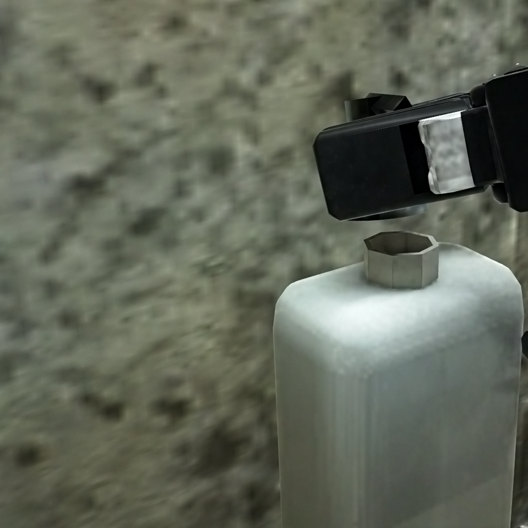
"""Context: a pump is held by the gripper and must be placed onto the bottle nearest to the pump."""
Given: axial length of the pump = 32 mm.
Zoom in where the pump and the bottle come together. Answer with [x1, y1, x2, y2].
[250, 50, 520, 320]
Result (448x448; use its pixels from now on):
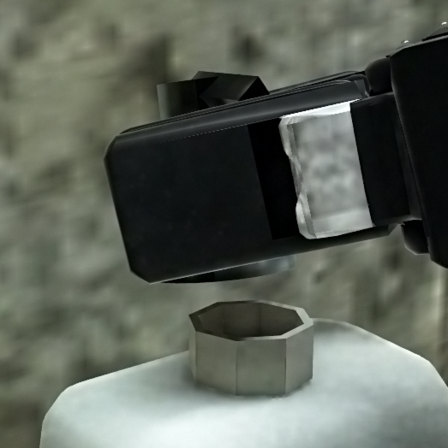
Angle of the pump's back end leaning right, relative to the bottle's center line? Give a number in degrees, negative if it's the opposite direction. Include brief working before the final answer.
Lower end at (220, 274)
30 mm back along its center line: (197, 81)
If it were straight, that would be at (221, 82)
The difference has a component of 24.4 px left
At about 6.65 px/mm, that's 24.4 / 6.65 = 3.7 mm
Its back end leans asin(3.7 / 30) = 7° that way, so its lower end points right
So: -7
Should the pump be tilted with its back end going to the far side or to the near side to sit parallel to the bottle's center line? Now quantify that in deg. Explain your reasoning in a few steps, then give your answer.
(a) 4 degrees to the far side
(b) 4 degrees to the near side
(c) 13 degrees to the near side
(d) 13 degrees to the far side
If it were straight, the pump would be seen about 72° from end-on
It's seen about 85° from end-on
Its back end leans 85 - 72 = 13° to the far side, so its lower end points to the near side
So: c
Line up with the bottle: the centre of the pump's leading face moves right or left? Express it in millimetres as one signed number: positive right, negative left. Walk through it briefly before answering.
Lower end at (220, 274), bottle at (250, 319)
Gap along the axis ≈ 7.6 mm
Pushed straight on, it lands at (220, 319)
Its miss has a component of 29.4 px left
Scale that way ≈ 6.39 px/mm
Offset = 29.4 / 6.39 = 4.6 mm
So: 4.6
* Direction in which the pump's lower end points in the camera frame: [0.14, 0.98, 0.13]
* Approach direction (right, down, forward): [0.05, 0.93, 0.36]
